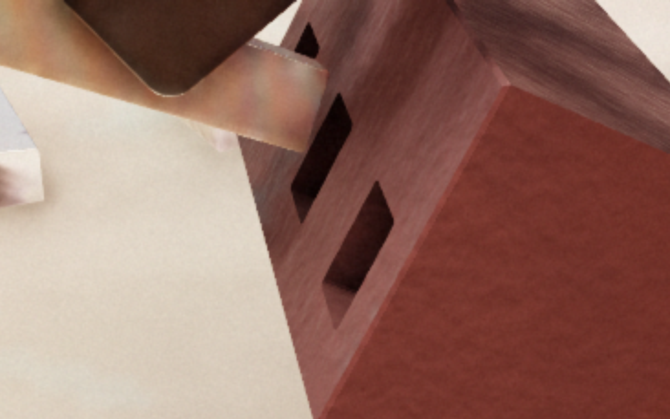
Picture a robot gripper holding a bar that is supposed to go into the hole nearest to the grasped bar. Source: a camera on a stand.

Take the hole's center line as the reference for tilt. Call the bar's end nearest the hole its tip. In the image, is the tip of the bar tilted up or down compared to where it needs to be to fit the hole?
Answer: up

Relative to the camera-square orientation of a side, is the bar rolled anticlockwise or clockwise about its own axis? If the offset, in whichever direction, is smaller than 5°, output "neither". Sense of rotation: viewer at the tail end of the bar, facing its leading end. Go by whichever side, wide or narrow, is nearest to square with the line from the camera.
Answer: clockwise

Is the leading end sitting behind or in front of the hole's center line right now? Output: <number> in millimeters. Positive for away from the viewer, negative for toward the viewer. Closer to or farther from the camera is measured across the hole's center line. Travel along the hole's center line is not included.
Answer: 1.5

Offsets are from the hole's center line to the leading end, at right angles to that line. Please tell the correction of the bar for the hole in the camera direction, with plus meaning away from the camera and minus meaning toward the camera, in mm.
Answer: -1.5 mm

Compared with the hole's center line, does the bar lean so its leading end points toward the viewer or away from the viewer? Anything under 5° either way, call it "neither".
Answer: neither

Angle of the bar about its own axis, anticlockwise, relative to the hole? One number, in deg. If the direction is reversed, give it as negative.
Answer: 11
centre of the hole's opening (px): (320, 157)
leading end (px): (311, 106)
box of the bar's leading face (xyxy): [291, 60, 333, 154]
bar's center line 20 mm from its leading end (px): (167, 61)
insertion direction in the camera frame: [0.89, 0.32, 0.32]
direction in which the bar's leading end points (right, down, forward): [0.93, 0.25, 0.28]
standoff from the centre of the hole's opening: 3.3 mm
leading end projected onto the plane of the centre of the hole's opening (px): (333, 115)
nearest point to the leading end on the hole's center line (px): (298, 148)
